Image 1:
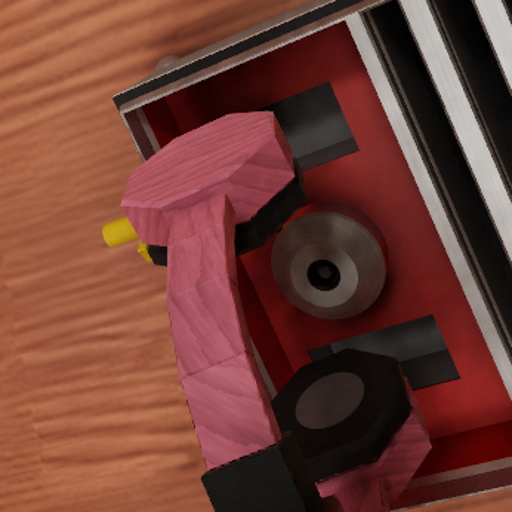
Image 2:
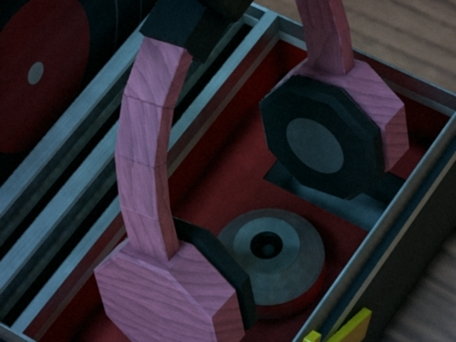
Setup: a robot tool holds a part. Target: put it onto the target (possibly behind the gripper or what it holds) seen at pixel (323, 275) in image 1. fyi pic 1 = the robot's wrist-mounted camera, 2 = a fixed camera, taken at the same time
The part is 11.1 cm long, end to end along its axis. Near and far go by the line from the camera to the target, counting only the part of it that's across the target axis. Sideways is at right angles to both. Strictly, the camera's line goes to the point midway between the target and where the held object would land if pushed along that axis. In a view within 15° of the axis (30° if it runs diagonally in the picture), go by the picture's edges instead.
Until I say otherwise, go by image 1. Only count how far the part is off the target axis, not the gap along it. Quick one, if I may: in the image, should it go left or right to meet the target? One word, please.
right
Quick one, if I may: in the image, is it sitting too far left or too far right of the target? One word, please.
left
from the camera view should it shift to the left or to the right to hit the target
to the right
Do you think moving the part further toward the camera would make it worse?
Yes
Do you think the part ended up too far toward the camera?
Yes
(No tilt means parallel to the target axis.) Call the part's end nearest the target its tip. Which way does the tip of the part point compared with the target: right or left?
Left
